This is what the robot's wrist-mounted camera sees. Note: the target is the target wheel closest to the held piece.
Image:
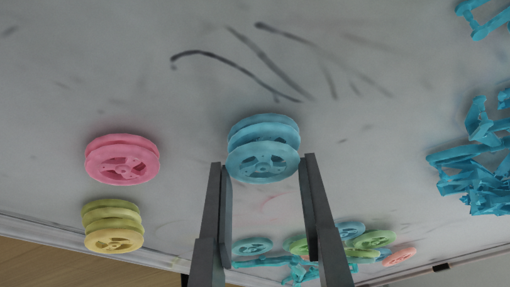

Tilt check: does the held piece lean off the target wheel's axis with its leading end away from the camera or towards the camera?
away

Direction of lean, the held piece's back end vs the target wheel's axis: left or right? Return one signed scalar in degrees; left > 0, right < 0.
4

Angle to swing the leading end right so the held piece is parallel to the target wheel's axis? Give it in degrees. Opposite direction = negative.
-4
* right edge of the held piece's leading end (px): [298, 155]
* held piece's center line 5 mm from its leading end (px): [263, 169]
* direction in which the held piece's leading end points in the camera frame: [-0.04, -0.87, 0.49]
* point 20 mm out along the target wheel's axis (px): [271, 194]
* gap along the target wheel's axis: 3.1 mm
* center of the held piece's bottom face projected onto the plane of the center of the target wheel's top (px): [261, 152]
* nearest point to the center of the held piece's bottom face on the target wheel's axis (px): [265, 157]
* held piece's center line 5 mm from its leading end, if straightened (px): [263, 169]
